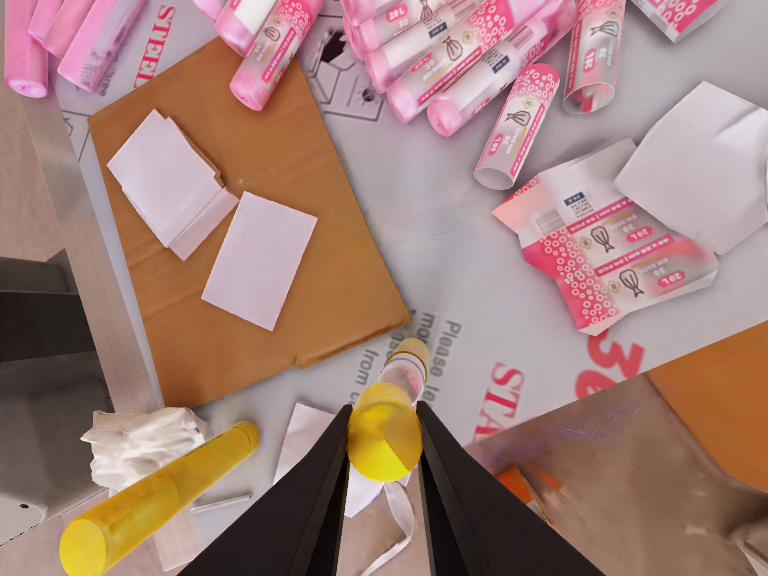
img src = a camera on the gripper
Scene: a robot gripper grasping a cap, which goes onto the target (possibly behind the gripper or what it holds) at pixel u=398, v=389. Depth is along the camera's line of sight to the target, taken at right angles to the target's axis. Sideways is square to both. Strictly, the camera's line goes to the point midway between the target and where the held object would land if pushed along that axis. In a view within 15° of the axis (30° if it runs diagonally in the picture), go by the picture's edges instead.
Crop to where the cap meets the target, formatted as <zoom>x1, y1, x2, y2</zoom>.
<zoom>330, 360, 450, 480</zoom>
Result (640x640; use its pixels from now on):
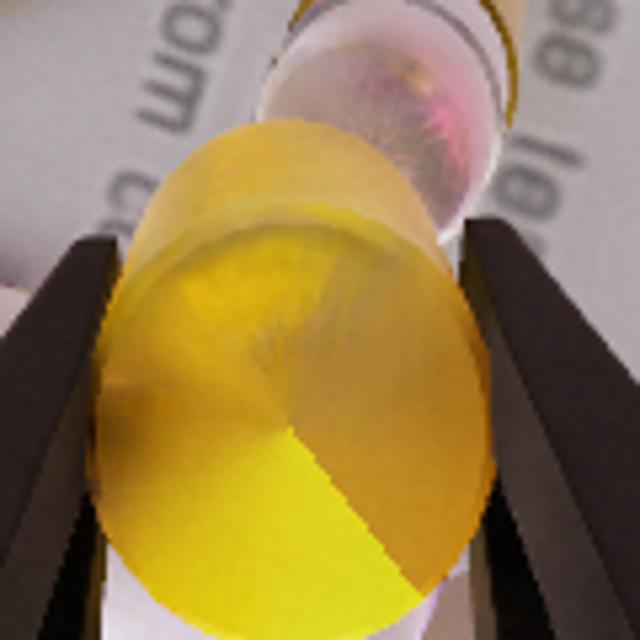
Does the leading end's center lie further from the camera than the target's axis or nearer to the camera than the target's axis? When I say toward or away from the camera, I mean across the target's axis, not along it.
Further
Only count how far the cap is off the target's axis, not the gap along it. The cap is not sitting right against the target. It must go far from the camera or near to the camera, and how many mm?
Near to the camera, by 11 mm.
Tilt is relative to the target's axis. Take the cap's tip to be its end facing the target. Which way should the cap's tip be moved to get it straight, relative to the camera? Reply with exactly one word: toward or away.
toward
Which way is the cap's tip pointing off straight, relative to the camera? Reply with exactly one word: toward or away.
away
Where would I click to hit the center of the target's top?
[363, 154]
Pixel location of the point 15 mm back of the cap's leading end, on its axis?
[287, 348]
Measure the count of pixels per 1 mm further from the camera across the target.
11.9
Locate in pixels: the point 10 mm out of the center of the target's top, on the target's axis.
[347, 192]
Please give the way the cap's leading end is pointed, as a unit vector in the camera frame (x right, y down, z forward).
[-0.01, 0.16, 0.99]
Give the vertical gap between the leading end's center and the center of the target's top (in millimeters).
5
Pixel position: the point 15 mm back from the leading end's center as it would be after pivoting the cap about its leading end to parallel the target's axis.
[246, 366]
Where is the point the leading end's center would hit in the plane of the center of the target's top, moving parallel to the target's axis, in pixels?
[296, 261]
